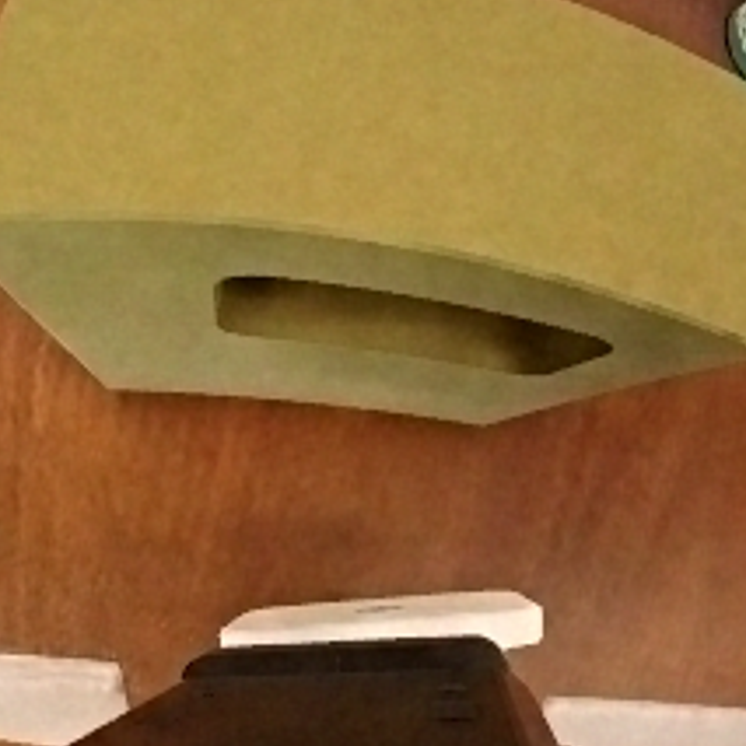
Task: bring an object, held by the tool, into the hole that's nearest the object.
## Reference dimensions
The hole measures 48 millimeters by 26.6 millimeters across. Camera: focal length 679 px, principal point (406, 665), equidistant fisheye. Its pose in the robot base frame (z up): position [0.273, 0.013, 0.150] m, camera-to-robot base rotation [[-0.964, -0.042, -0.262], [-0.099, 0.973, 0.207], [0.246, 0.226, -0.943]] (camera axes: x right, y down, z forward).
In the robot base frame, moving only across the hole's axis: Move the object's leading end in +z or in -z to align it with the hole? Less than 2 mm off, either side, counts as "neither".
+z

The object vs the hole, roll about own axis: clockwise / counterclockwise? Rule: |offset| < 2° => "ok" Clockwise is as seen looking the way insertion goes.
Counterclockwise

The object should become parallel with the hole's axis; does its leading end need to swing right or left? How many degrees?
10° right

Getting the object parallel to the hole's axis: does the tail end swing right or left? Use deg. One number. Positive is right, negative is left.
-10

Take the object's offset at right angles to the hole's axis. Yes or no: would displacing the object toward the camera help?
Yes

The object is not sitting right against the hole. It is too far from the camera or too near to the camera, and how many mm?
Too far from the camera, by 20.3 mm.

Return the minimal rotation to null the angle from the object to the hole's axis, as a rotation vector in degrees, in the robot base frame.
[-2, 0, -10]

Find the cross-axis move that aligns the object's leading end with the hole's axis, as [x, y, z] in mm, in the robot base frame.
[4.4, 0.0, 19.8]

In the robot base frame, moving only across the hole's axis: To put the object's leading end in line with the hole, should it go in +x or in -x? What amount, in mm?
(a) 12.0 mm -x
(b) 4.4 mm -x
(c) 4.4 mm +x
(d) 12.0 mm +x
c

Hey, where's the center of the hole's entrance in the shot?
(407, 330)

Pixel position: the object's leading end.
(379, 608)

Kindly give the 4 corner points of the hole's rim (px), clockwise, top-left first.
(212, 271), (630, 346), (536, 379), (216, 334)

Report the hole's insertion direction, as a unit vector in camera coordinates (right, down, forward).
[0.10, -0.97, -0.21]

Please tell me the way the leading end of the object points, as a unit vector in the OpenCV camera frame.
[-0.07, -0.97, -0.22]

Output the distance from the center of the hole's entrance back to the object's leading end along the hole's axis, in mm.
38.1

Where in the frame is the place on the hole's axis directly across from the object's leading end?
(377, 628)

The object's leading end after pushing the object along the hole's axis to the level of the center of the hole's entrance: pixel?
(403, 365)
